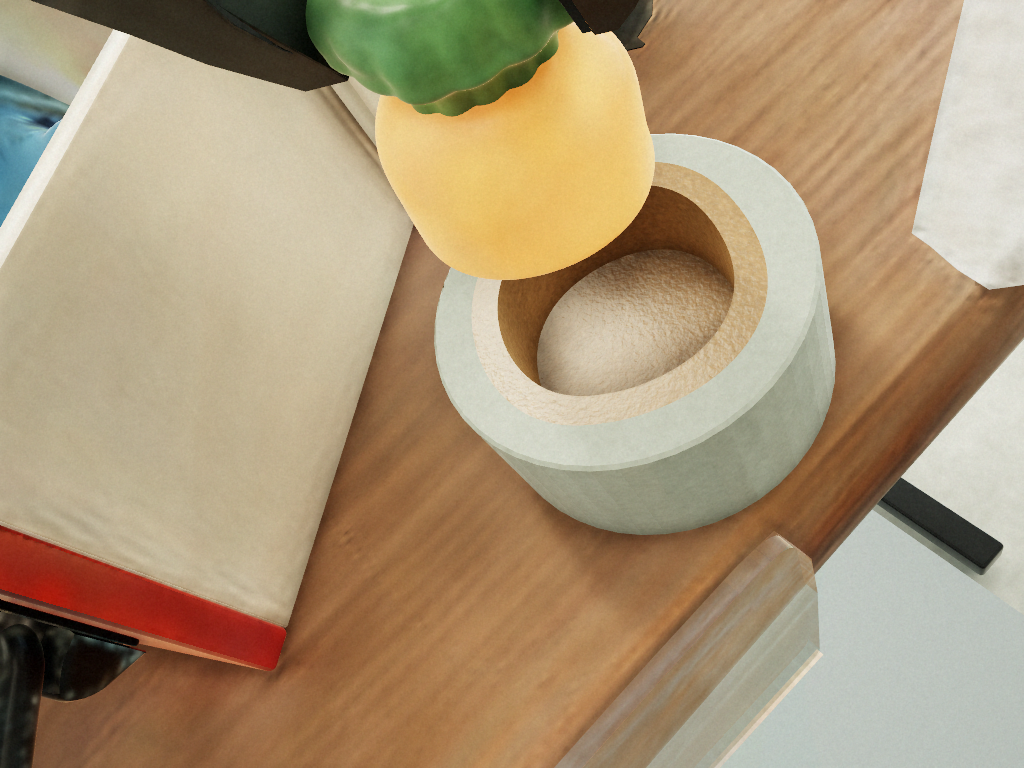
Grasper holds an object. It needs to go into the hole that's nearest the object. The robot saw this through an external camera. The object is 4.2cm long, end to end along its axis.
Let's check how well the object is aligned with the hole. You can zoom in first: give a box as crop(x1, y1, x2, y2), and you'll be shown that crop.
crop(350, 0, 940, 590)
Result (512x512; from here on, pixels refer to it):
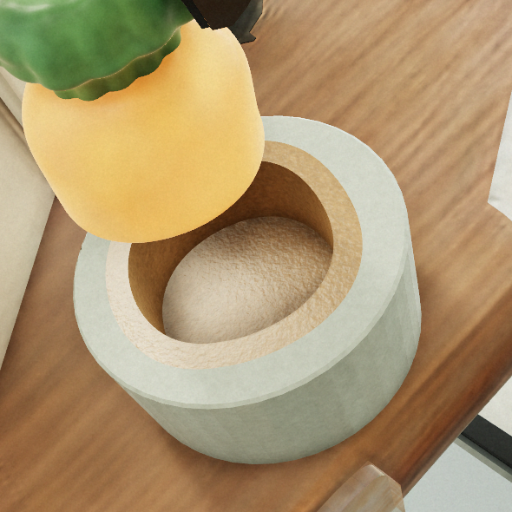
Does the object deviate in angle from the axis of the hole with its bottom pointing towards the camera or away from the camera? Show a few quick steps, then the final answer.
If it were straight, the object would be seen about 48° from end-on
It's seen about 40° from end-on
Its upper end leans 48 - 40 = 8° towards the camera, so its bottom points away from the camera
Answer: Away
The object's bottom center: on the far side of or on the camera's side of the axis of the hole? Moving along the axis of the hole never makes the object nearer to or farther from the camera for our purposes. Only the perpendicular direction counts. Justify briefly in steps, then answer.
Bottom at [156, 148], hole at [225, 247]
Gap along the axis ≈ 23.9 mm
Pushed straight in, it lands at [200, 227]
Its miss has a component of 29.2 px away from the camera
Scale that way ≈ 3.89 px/mm
Offset = 29.2 / 3.89 = 7.5 mm
Answer: Far side
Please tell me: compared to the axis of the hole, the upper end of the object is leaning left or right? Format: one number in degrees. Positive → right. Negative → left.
3
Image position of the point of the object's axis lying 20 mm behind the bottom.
[121, 68]
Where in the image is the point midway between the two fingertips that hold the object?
[103, 10]
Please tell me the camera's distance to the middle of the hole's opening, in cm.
14.1 cm
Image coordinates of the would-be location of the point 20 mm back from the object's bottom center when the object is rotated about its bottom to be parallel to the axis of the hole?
[108, 61]
